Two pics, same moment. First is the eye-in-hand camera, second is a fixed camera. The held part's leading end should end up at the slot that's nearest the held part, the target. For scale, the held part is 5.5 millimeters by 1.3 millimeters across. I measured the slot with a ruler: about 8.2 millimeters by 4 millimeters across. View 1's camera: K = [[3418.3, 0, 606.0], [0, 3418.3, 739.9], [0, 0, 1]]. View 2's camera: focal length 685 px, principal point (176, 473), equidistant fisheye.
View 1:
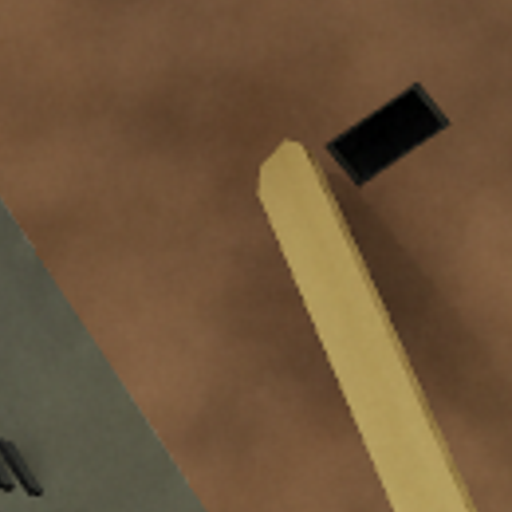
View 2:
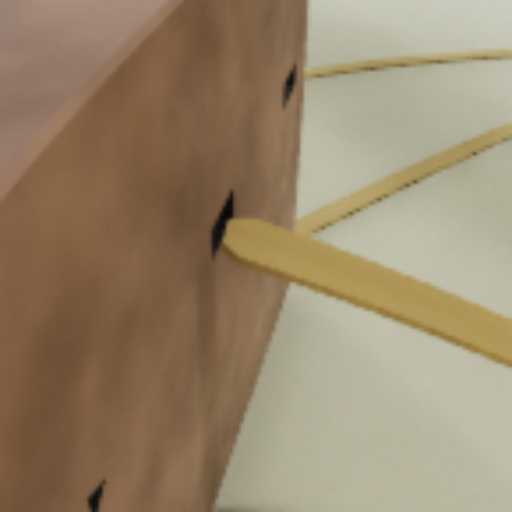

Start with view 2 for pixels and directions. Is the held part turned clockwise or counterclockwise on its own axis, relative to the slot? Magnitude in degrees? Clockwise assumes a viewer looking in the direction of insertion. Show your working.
Across its leading end, its midline runs from (219, 251) to (229, 217)
Matched to the slot, that would run from (220, 248) to (228, 220)
So it's rolled about 11° counterclockwise
Final answer: counterclockwise, 11°
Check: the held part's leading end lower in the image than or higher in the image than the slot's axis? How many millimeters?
lower, 1.3 mm
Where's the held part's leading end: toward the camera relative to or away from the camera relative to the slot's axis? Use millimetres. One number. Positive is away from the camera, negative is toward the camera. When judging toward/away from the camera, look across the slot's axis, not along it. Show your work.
View 2: leading end at (224, 234), slot at (223, 222)
View 1: leading end at (278, 156), slot at (387, 134)
Let g be the gap along the axis, d the offset away from view 2's camera, and s the offset downward in view 2
s ≈ 1.3 mm
In view 2 it looks 0.3 mm out along the axis: 0.97 g + 0.22 d = 0.3
In view 1 it looks -8.9 mm across the axis (right is positive): 0.99 d - 0.11 s = -8.9
Solving: g = 2.3 mm, d = -8.8 mm
Final answer: -8.8
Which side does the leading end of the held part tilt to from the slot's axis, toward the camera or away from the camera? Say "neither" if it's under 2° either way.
toward
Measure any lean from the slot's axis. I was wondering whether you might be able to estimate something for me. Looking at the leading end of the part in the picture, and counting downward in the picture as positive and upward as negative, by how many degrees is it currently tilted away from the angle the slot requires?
-8°
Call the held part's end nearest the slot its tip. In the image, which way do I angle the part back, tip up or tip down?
Tip down
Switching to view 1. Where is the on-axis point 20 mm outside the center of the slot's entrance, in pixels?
(395, 248)
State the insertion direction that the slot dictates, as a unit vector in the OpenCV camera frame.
[-0.08, -0.58, 0.81]
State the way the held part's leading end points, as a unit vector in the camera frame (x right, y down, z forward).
[-0.31, -0.68, 0.66]
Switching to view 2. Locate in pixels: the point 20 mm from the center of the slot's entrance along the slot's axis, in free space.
(394, 257)
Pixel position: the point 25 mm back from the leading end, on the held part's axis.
(441, 314)
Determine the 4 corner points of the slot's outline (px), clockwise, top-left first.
(232, 189), (232, 215), (213, 257), (212, 229)
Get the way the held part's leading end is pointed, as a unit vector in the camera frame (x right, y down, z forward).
[-0.95, -0.29, -0.07]
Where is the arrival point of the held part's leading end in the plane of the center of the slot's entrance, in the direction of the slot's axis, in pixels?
(202, 230)
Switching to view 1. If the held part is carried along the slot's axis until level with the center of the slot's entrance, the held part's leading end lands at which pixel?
(278, 144)
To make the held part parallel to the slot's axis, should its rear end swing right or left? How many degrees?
left, 14°
